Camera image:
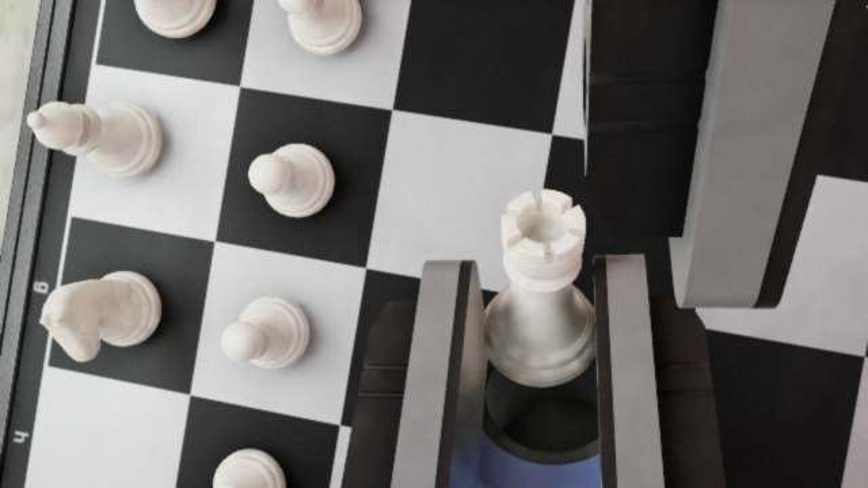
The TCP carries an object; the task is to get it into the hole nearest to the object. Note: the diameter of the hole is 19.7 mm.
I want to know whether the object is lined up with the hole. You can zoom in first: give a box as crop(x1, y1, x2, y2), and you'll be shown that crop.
crop(370, 90, 750, 470)
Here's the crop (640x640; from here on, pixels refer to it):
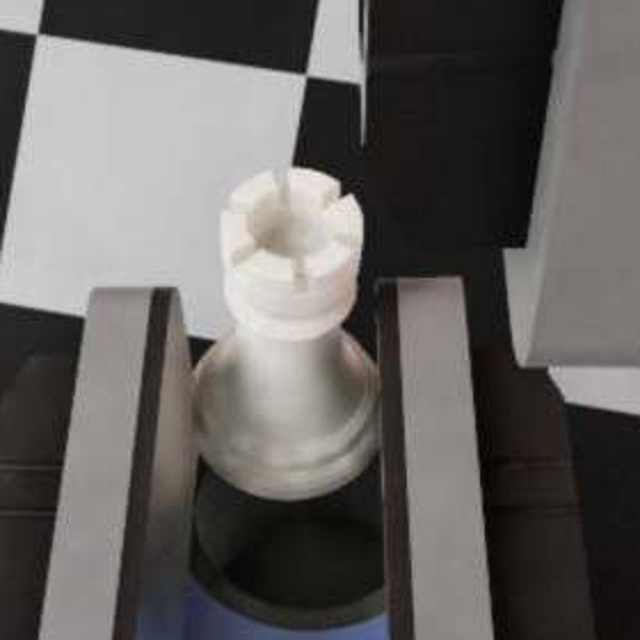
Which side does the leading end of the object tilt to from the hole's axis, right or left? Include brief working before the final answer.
Leading end at [286, 416]
20 mm back along its center line: [290, 288]
If it were straight, that would be at [274, 265]
The difference has a component of 13.5 px right
At about 12.78 px/mm, that's 13.5 / 12.78 = 1.1 mm
Its back end leans asin(1.1 / 20) = 3° that way, so its leading end points left
Answer: left
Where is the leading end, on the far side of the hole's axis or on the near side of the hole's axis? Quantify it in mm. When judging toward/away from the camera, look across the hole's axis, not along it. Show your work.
Leading end at [286, 416], hole at [308, 510]
Gap along the axis ≈ 4.4 mm
Pushed straight in, it lands at [288, 444]
Its miss has a component of 66.0 px to the far side
Scale that way ≈ 9.35 px/mm
Offset = 66.0 / 9.35 = 7.1 mm
Answer: far side, 7.1 mm
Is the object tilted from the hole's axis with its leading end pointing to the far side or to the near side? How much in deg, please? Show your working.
If it were straight, the object would be seen about 37° from end-on
It's seen about 30° from end-on
Its back end leans 37 - 30 = 7° to the near side, so its leading end points to the far side
Answer: far side, 7 degrees
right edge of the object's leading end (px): [384, 413]
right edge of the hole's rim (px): [422, 504]
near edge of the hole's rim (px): [315, 609]
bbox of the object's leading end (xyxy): [188, 334, 384, 503]
